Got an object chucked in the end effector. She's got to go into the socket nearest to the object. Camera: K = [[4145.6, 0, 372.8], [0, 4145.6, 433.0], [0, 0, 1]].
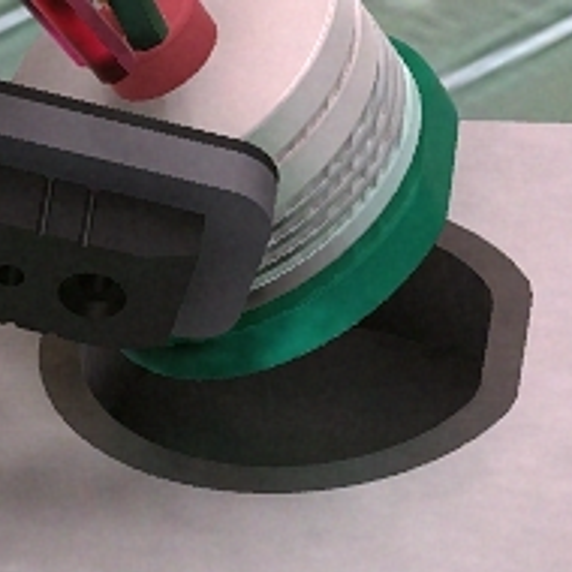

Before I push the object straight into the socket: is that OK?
Not yet. Tilt the object's top 25° right and 7° farther from the camera, pivoting on its lower end. Shift the object 7.5 mm closer to the camera. Then guide it straight in.
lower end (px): (285, 224)
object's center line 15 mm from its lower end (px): (214, 125)
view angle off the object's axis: 54°
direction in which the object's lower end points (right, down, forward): [0.46, 0.62, 0.64]
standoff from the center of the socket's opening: 8.7 mm
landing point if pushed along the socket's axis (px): (290, 294)
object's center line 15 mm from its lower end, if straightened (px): (276, 99)
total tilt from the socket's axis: 26°
